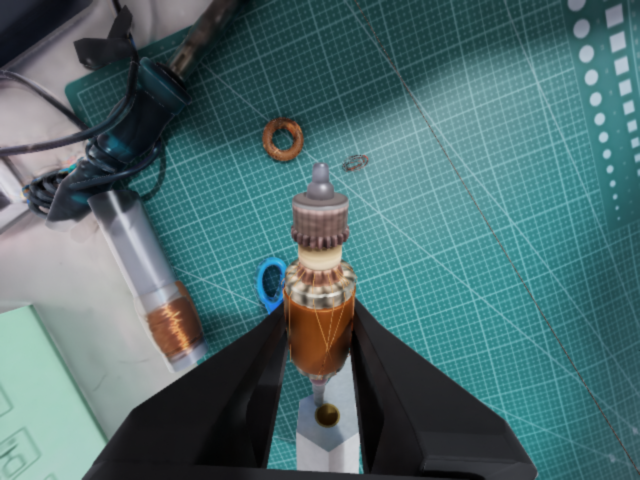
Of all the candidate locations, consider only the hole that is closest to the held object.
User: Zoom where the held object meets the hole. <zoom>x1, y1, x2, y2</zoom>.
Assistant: <zoom>240, 320, 380, 460</zoom>
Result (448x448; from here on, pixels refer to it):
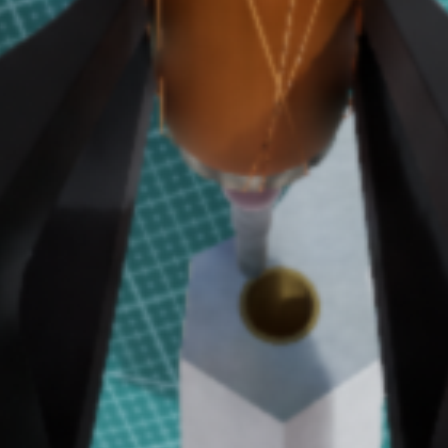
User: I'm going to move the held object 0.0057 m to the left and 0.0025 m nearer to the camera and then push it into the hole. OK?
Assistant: Not yet. That move goes the wrong way. Swing the held object's rear end 21° further from the camera, pivoting on its leading end. Shift the held object 0.0057 m to the right and 0.0025 m nearer to the camera. Then push it straight in.
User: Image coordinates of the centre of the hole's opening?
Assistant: [279, 303]
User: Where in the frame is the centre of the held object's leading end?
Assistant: [251, 263]
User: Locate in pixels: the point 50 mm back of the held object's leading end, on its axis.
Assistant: [253, 115]
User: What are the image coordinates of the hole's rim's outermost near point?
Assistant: [280, 337]
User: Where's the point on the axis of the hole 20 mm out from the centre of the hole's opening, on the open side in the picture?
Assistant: [279, 216]
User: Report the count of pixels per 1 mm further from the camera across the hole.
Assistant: 4.6
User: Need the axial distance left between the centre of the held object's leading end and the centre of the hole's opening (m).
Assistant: 0.0066 m
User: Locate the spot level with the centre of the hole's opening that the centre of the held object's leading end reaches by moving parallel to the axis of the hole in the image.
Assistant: [251, 291]
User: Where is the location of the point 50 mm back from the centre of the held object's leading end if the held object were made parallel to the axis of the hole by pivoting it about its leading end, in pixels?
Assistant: [250, 41]
